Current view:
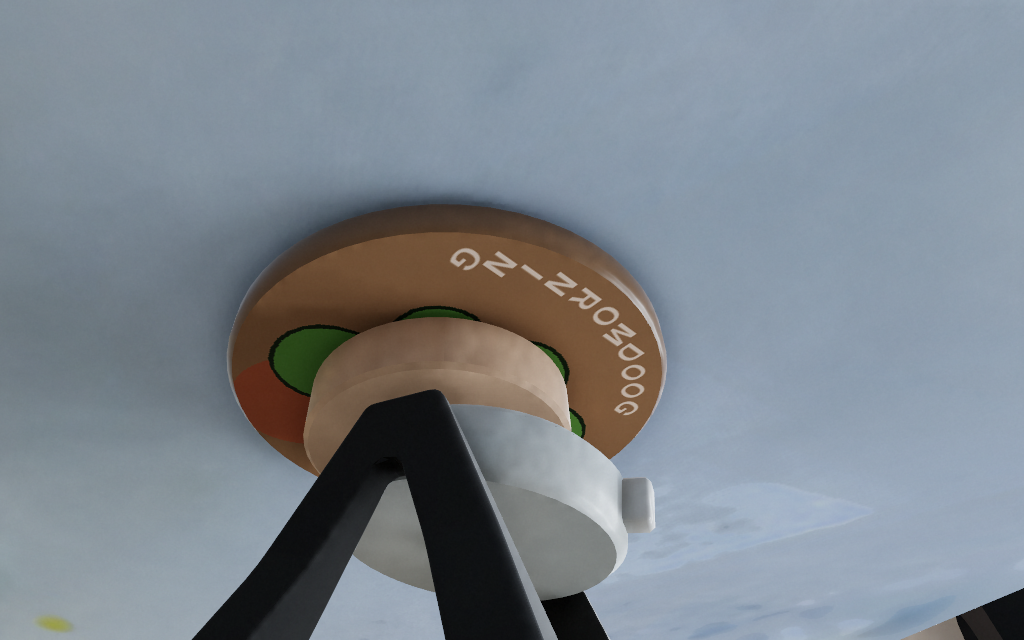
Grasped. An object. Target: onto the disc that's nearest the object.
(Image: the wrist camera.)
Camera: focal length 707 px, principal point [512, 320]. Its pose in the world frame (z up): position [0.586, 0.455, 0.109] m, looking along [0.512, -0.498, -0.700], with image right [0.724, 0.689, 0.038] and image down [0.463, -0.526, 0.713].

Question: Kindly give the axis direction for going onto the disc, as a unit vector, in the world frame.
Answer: [0.00, 0.00, -1.00]

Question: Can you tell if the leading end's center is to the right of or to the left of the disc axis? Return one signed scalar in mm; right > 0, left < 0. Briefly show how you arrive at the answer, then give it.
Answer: Leading end at [484, 477], disc at [439, 452]
Gap along the axis ≈ 8.7 mm
Pushed straight on, it lands at [484, 441]
Its miss has a component of 44.5 px right
Scale that way ≈ 4.73 px/mm
Offset = 44.5 / 4.73 = 9.4 mm
So: 9.4

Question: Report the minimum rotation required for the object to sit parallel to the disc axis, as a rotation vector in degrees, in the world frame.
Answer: [-8, 4, 0]

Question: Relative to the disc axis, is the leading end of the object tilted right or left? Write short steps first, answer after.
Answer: Leading end at [484, 477]
10 mm back along its center line: [478, 523]
If it were straight, that would be at [485, 522]
The difference has a component of 7.2 px left
At about 5.2 px/mm, that's 7.2 / 5.2 = 1.4 mm
Its rear end leans asin(1.4 / 10) = 8° that way, so its leading end points right
So: right

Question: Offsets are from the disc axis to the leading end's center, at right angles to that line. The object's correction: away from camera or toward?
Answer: Away from the camera.

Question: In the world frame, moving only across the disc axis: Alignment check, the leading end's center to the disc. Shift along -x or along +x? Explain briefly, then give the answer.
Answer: Move right ≈ -9.4 mm, along [0.76, 0.65, 0.00]
Move to the far side ≈ 4.0 mm, along [0.65, -0.76, 0.00]
x: -9.4 × 0.76 + 4.0 × 0.65 = -4.5 mm
So: -x

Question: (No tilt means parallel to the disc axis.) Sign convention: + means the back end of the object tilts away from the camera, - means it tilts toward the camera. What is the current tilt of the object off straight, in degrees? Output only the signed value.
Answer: +3

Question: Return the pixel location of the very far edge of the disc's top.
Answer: [441, 519]

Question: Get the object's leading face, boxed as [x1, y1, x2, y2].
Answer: [353, 399, 618, 536]

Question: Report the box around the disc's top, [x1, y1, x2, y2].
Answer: [301, 365, 573, 518]

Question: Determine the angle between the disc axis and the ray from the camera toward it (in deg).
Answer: 56

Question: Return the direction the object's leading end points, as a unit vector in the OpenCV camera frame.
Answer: [0.10, -0.74, 0.66]

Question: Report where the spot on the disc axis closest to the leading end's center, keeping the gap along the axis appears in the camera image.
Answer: [438, 488]
